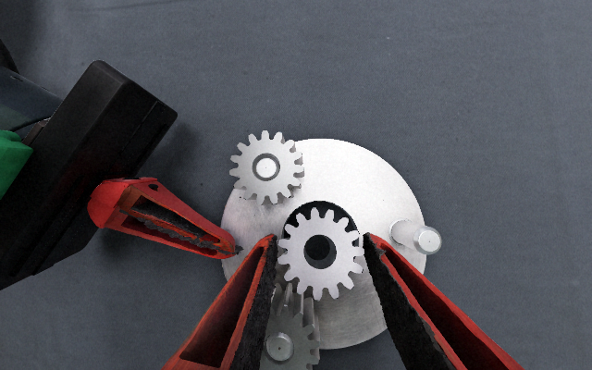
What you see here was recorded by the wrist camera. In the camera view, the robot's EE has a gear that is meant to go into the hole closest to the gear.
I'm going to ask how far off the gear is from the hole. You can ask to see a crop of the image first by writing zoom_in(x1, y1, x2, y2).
zoom_in(230, 140, 410, 320)
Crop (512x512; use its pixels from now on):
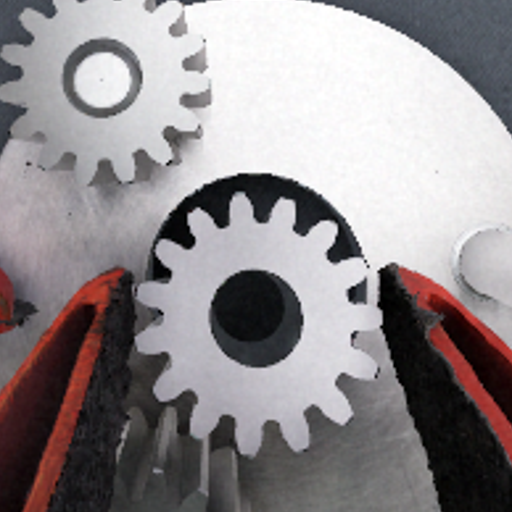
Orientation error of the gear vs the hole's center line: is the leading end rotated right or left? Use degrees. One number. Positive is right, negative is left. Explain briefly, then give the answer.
Leading end at [248, 304]
20 mm back along its center line: [254, 314]
If it were straight, that would be at [256, 335]
The difference has a component of 1.8 px left
At about 5.66 px/mm, that's 1.8 / 5.66 = 0.3 mm
Its rear end leans asin(0.3 / 20) = 1° that way, so its leading end points right
So: 1
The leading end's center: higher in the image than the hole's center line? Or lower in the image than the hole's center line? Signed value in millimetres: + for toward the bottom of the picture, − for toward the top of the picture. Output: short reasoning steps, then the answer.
Leading end at [248, 304], hole at [255, 282]
Gap along the axis ≈ 8.4 mm
Pushed straight in, it lands at [246, 295]
Its miss has a component of 13.1 px toward the bottom of the picture
Scale that way ≈ 4.36 px/mm
Offset = 13.1 / 4.36 = 3.0 mm
So: 3.0
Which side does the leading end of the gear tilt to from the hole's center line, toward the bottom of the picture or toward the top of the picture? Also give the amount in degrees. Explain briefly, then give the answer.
Leading end at [248, 304]
20 mm back along its center line: [254, 314]
If it were straight, that would be at [256, 335]
The difference has a component of 20.7 px toward the top of the picture
At about 5.75 px/mm, that's 20.7 / 5.75 = 3.6 mm
Its rear end leans asin(3.6 / 20) = 10° that way, so its leading end points toward the bottom of the picture
So: Down, 10°
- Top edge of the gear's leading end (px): [247, 206]
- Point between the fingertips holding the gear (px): [252, 300]
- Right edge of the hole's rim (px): [366, 283]
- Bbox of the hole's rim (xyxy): [148, 174, 365, 394]
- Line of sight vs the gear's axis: 5°
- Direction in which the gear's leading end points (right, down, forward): [0.07, 0.26, 0.96]
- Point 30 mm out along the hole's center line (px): [268, 321]
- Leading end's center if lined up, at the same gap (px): [258, 291]
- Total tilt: 10°
